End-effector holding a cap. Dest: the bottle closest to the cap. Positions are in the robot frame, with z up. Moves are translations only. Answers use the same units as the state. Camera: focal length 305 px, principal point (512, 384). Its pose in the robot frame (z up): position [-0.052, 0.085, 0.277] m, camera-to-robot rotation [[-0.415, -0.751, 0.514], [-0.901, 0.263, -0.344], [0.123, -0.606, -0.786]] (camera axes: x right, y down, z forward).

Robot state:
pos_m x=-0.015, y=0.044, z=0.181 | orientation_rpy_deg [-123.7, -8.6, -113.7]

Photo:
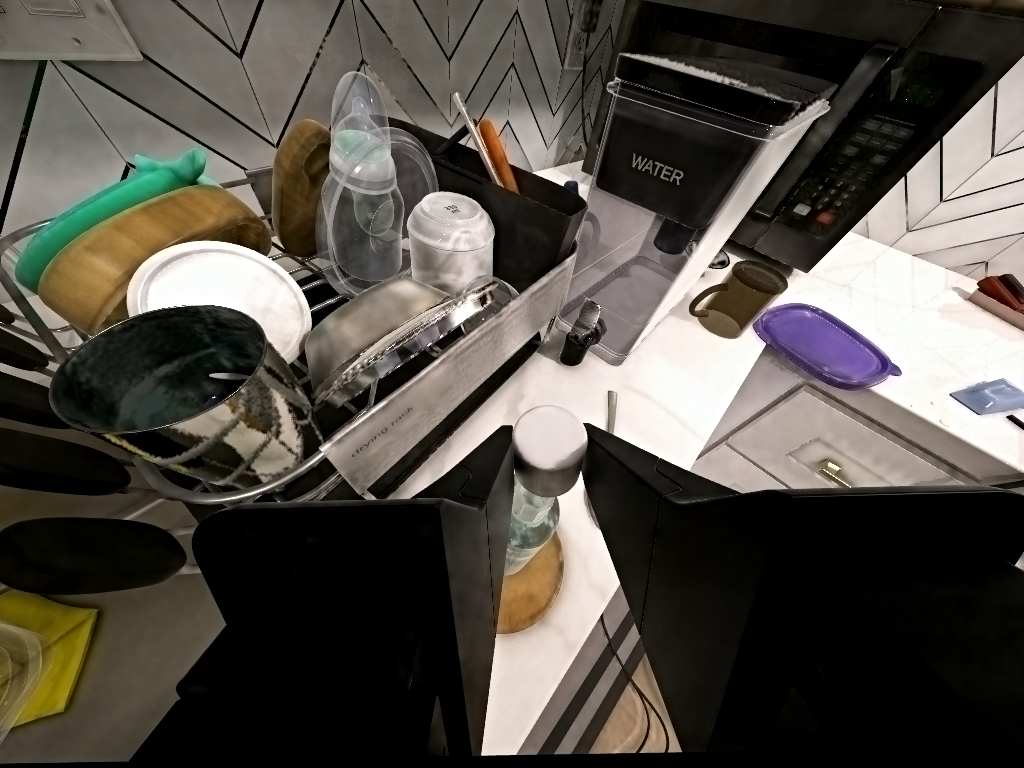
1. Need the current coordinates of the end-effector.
x=-0.015, y=0.044, z=0.181
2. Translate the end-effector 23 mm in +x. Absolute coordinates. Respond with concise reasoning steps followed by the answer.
Now at x=-0.015, y=0.044, z=0.181
Move by x=0.023, y=0.000, z=0.000
x: -0.015 + 0.023 = 0.008
y: 0.044 + 0.000 = 0.044
z: 0.181 + 0.000 = 0.181
So: x=0.008, y=0.044, z=0.181
